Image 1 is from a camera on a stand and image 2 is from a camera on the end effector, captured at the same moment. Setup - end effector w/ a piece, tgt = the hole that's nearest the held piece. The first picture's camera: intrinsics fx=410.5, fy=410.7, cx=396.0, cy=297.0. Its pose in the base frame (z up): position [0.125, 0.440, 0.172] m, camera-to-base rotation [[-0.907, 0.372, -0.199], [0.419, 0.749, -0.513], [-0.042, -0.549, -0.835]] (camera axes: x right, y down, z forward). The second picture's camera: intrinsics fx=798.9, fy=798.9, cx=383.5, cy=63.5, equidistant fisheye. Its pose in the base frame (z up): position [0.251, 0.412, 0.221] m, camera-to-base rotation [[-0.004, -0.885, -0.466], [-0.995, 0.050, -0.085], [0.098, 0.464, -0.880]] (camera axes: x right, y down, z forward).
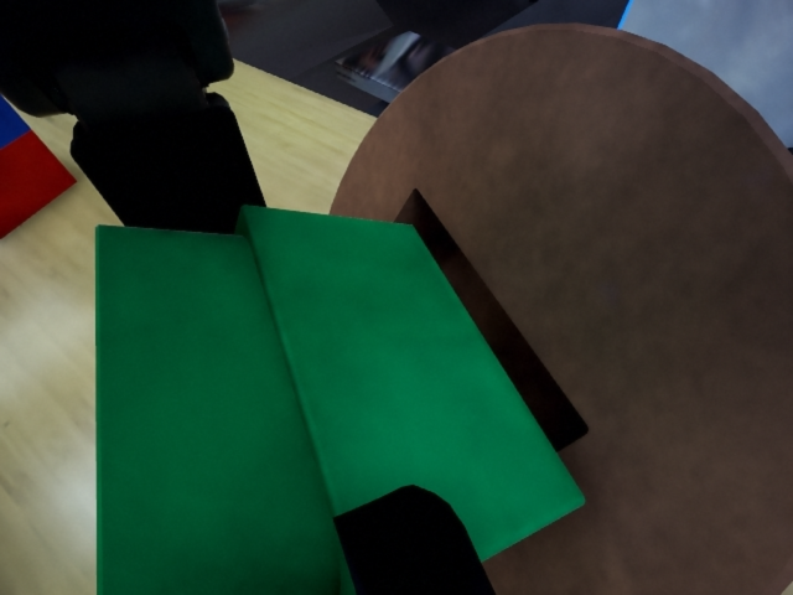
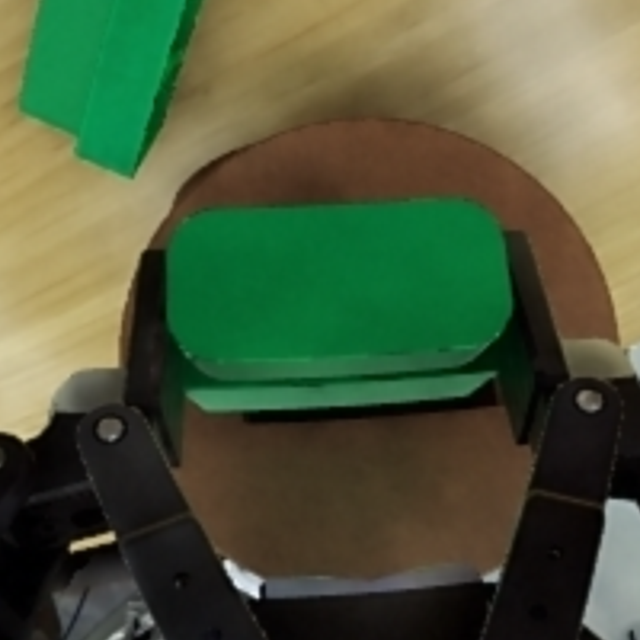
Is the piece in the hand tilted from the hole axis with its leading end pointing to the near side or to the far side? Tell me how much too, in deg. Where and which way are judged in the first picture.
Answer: 3.2° to the near side
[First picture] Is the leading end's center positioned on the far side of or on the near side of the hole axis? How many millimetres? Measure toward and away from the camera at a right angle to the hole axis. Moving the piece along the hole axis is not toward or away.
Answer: 4 mm to the near side
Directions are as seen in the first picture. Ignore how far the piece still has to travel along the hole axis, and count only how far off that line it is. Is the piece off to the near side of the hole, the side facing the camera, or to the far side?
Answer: near
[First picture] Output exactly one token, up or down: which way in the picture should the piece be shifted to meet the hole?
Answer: up
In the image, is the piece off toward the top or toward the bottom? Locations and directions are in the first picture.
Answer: Bottom
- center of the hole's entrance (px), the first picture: (441, 334)
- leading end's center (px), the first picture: (439, 377)
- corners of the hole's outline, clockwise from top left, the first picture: (415, 186), (591, 431), (471, 506), (357, 280)
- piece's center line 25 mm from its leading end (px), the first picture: (332, 394)
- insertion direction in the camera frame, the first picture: [0.78, 0.00, 0.63]
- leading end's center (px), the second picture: (332, 343)
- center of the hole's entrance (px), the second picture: (372, 350)
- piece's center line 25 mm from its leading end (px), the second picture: (335, 320)
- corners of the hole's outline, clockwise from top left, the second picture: (237, 290), (495, 273), (511, 404), (242, 424)
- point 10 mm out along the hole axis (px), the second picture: (374, 344)
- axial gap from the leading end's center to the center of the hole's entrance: 6 mm
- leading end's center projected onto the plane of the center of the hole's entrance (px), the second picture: (332, 346)
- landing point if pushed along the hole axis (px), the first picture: (458, 374)
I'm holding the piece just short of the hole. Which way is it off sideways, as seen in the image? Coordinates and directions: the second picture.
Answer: Left.
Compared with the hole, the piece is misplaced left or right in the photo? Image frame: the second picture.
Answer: Left
